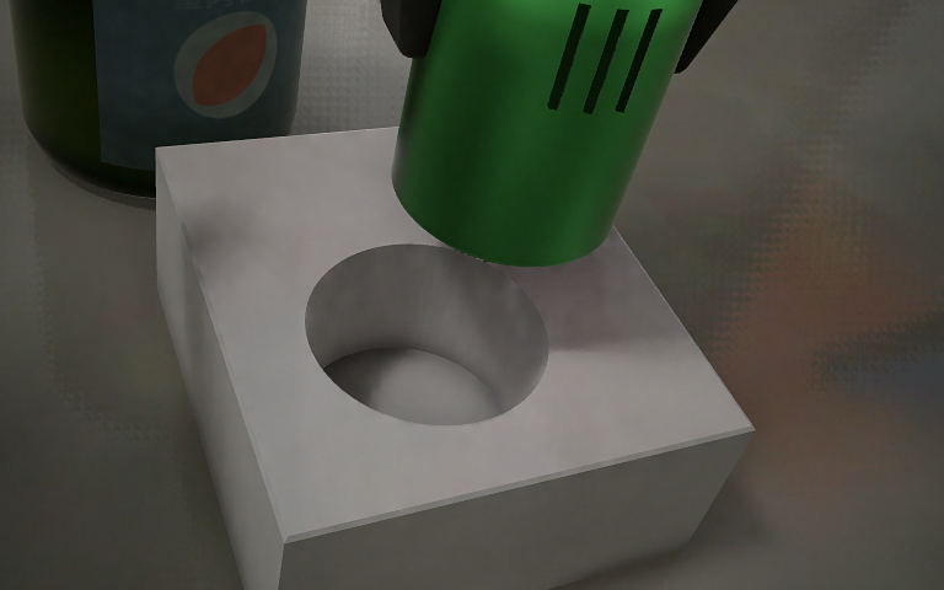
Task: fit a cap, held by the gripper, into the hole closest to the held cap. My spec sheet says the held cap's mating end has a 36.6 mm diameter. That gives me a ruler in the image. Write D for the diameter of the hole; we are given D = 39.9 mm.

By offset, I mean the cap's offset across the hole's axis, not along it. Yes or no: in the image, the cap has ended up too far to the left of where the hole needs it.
No

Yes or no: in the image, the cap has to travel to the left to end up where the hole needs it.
Yes

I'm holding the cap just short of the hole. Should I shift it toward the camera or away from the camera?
I should shift it toward the camera.

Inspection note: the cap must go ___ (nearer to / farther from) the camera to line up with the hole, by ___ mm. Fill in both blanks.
Nearer to, 15 mm
